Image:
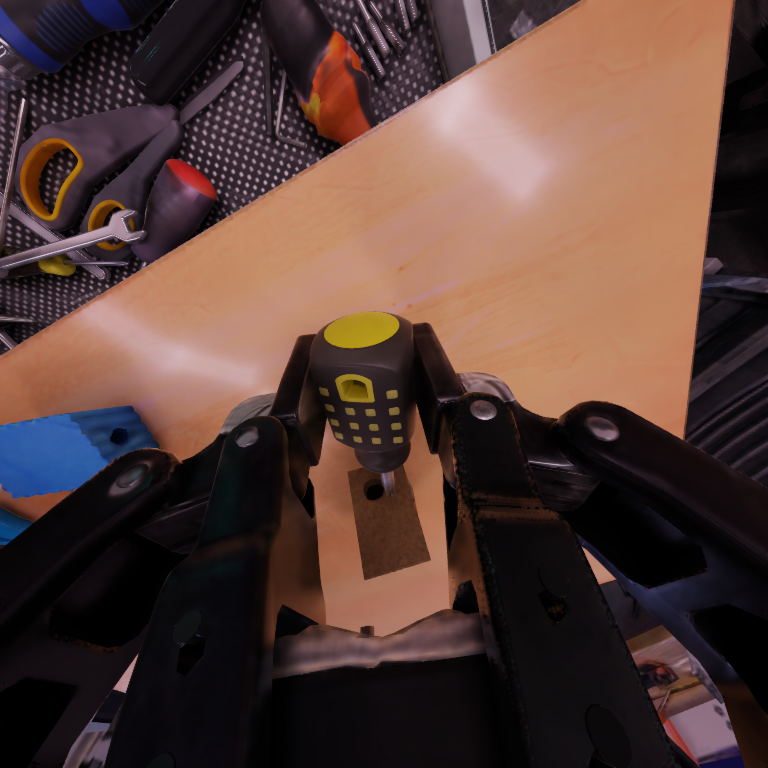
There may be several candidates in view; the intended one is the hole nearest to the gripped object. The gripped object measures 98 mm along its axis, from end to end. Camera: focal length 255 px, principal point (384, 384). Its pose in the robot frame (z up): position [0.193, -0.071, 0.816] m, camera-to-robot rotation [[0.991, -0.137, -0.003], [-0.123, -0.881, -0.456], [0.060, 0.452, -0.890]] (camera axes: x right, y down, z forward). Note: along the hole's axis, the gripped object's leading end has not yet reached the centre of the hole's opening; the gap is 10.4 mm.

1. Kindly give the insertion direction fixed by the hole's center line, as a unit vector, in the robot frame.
[0.00, -0.89, -0.45]
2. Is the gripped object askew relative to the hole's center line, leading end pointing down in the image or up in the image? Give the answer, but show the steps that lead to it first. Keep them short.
Leading end at (391, 494)
50 mm back along its center line: (380, 433)
If it were straight, that would be at (383, 462)
The difference has a component of 30.8 px up in the image
At about 2.51 px/mm, that's 30.8 / 2.51 = 12.3 mm
Its tail end leans asin(12.3 / 50) = 14° that way, so its leading end points down in the image
Final answer: down
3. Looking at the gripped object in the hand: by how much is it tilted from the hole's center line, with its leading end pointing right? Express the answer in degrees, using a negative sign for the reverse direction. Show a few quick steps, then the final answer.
Leading end at (391, 494)
50 mm back along its center line: (380, 433)
If it were straight, that would be at (383, 462)
The difference has a component of 2.8 px left
At about 2.61 px/mm, that's 2.8 / 2.61 = 1.1 mm
Its tail end leans asin(1.1 / 50) = 1° that way, so its leading end points right
Final answer: 1
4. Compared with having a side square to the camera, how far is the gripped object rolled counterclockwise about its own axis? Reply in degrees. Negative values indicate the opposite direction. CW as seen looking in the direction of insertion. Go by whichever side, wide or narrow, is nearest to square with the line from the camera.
-7
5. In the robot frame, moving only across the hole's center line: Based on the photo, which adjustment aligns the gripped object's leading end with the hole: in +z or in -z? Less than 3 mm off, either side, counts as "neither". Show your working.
Move right ≈ -10.6 mm, along [0.99, -0.05, 0.10]
Move down in the image ≈ -5.4 mm, along [-0.11, -0.45, 0.89]
z: -10.6 × 0.1 + -5.4 × 0.89 = -5.9 mm
Final answer: -z
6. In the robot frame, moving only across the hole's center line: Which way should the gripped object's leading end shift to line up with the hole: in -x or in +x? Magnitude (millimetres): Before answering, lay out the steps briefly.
Move right ≈ -10.6 mm, along [0.99, -0.05, 0.10]
Move down in the image ≈ -5.4 mm, along [-0.11, -0.45, 0.89]
x: -10.6 × 0.99 + -5.4 × -0.11 = -9.9 mm
Final answer: -x, 9.9 mm
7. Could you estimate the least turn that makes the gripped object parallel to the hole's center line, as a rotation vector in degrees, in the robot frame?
[14, 0, 0]
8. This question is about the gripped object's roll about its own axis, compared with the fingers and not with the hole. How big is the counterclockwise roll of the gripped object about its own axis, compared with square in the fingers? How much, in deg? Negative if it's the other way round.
-4
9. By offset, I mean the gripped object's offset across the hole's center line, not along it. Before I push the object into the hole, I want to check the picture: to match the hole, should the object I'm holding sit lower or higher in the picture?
higher
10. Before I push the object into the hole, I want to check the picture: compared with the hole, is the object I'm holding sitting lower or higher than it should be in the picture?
lower
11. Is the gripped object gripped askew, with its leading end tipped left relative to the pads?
no
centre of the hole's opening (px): (373, 489)
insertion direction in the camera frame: [0.08, 0.58, 0.81]
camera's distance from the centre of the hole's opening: 15.8 cm
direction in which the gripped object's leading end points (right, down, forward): [0.10, 0.76, 0.64]
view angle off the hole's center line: 15°
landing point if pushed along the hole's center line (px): (392, 499)
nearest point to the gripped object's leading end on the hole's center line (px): (371, 484)
